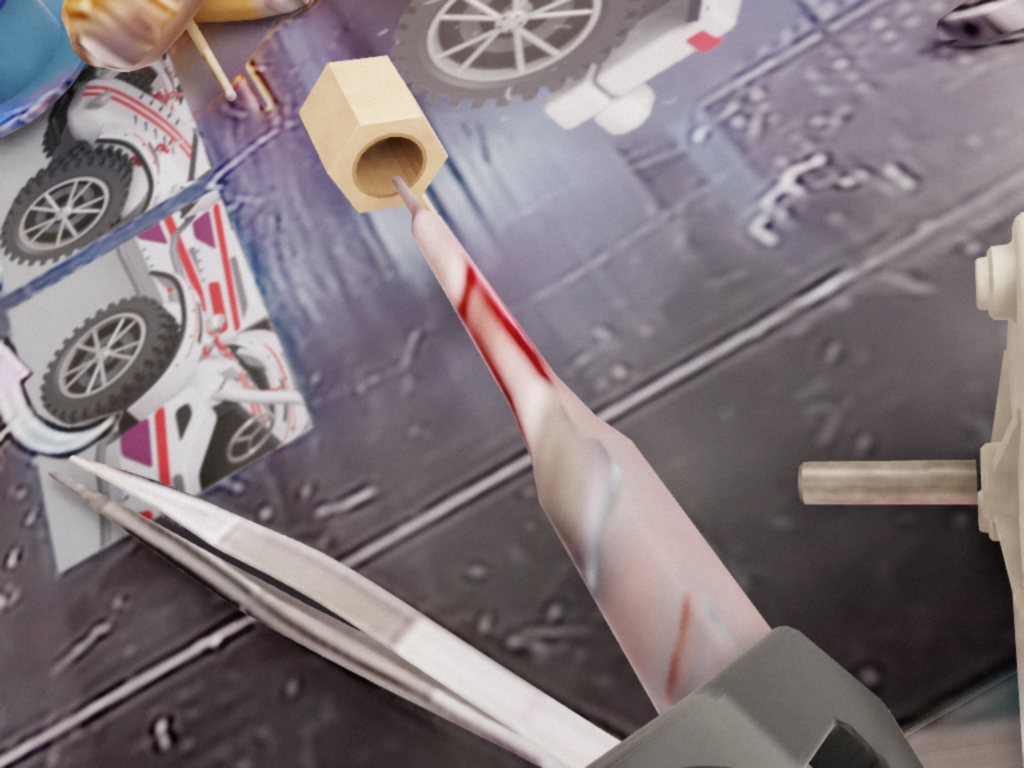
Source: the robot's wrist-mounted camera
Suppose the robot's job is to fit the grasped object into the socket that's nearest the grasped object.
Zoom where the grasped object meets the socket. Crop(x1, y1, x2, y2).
crop(280, 100, 490, 310)
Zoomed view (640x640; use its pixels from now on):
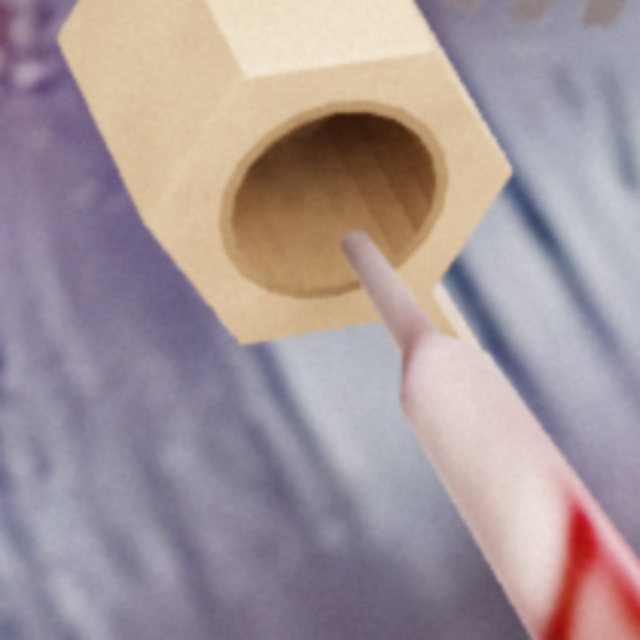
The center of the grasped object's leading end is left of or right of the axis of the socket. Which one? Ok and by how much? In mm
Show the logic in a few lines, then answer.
Leading end at [352, 239], socket at [334, 201]
Gap along the axis ≈ 3.0 mm
Pushed straight in, it lands at [332, 202]
Its miss has a component of 2.0 px left
Scale that way ≈ 20.43 px/mm
Offset = 2.0 / 20.43 = 0.1 mm
=> 0.1 mm left
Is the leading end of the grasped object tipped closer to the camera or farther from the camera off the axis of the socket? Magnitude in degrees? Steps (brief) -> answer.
If it were straight, the grasped object would be seen about 42° from end-on
It's seen about 45° from end-on
Its back end leans 45 - 42 = 3° farther from the camera, so its leading end points closer to the camera
=> 3 degrees closer
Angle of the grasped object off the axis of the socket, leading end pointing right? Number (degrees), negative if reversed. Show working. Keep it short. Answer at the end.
Leading end at [352, 239]
20 mm back along its center line: [526, 508]
If it were straight, that would be at [494, 506]
The difference has a component of 27.8 px right
At about 22.13 px/mm, that's 27.8 / 22.13 = 1.3 mm
Its back end leans asin(1.3 / 20) = 4° that way, so its leading end points left
=> -4
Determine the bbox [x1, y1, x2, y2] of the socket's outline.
[232, 112, 435, 287]
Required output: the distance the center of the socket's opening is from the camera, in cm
17.6 cm
